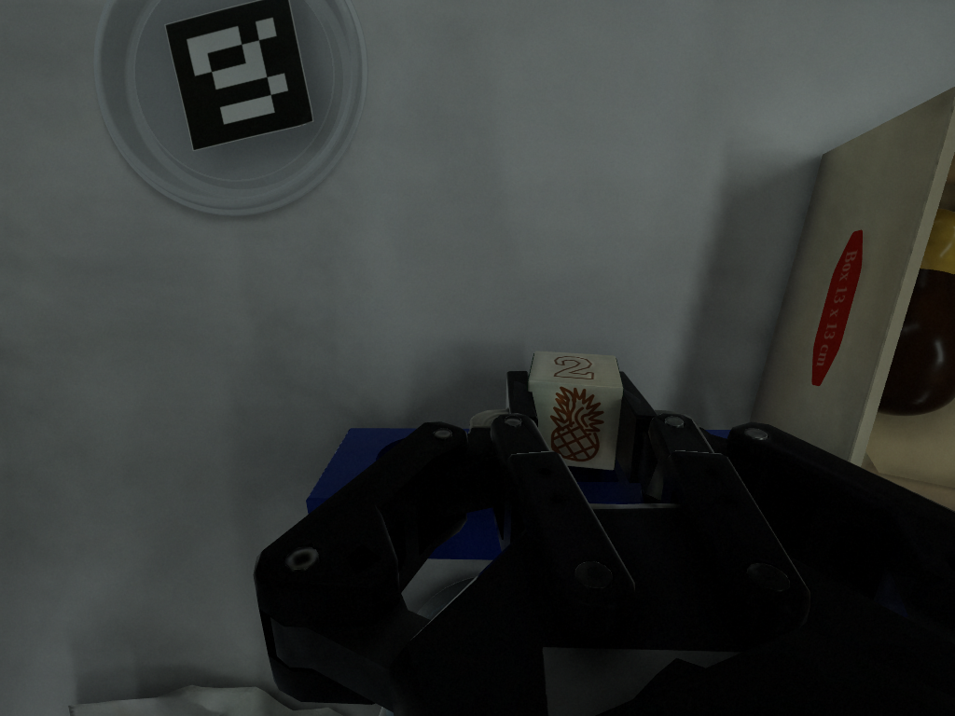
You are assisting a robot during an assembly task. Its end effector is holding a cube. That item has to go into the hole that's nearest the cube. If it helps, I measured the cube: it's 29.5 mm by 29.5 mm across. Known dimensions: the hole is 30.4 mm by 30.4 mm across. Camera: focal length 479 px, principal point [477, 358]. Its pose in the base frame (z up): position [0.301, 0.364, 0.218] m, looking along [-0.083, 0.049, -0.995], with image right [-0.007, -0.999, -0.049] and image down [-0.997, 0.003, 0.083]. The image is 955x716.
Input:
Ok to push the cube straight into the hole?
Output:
Not yet. Twist the cube 8° anticlockwise, as seen from its rear end. Move the cube 2.5 mm further from the camera. Then slide it straight in.

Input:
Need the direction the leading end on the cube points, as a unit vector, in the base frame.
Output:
[-0.96, 0.02, -0.27]

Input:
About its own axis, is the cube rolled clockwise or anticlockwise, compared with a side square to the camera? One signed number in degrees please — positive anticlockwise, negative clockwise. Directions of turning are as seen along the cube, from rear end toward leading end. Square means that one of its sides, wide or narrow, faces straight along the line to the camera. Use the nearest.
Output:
2

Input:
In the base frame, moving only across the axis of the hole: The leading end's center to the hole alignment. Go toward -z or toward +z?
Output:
-z

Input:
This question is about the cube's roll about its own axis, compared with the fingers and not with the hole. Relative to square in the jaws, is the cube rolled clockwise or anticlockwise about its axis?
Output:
clockwise

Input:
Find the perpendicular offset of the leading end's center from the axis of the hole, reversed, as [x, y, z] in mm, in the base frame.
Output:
[0.7, -0.3, -2.4]

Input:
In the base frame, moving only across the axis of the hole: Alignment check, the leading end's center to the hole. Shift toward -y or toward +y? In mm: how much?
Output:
-y, 0.3 mm

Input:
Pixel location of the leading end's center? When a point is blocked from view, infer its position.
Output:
[569, 444]

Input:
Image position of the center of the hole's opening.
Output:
[567, 457]

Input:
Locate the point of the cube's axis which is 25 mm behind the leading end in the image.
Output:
[573, 379]

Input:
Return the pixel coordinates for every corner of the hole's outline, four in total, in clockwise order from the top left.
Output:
[524, 436], [601, 436], [619, 482], [528, 481]

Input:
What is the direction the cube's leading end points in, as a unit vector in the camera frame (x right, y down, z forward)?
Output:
[0.00, 0.94, 0.35]

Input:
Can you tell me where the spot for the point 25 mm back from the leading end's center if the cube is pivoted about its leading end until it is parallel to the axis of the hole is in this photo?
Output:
[572, 379]

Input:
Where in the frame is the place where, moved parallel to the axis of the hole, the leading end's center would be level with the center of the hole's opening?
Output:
[568, 461]

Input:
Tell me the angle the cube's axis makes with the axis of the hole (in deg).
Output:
1°
